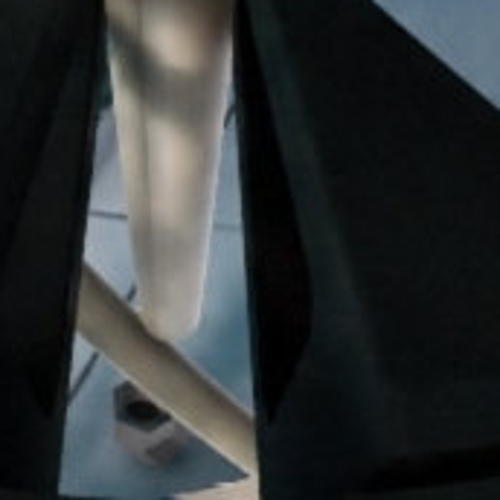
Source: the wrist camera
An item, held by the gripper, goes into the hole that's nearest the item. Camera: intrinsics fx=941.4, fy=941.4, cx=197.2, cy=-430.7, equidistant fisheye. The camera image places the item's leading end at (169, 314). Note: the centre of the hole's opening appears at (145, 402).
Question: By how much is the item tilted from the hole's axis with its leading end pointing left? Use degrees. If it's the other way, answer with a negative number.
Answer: -4
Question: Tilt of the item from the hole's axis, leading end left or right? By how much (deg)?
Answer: Right, 4°
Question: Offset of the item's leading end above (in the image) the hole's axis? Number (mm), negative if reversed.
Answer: -9
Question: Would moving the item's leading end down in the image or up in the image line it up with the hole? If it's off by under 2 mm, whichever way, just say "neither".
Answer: Up
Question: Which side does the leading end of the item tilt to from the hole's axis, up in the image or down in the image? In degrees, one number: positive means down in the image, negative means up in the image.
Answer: -6
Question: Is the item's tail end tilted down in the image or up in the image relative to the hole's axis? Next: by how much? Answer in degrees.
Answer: Down, 6°
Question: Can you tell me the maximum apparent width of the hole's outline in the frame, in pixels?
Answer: 45 px
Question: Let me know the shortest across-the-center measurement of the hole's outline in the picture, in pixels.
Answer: 38 px
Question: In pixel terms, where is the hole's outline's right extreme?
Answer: (167, 403)
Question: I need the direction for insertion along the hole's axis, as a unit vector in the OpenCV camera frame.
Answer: [-0.09, 0.90, 0.43]
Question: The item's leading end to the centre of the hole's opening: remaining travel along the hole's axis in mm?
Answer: Hard to tell when looking along the axis: about 131 to 173 mm. A side view would settle it.
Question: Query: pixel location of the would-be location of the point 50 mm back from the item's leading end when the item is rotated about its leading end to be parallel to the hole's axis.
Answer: (185, 247)
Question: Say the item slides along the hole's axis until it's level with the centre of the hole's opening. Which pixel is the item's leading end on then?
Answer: (144, 422)
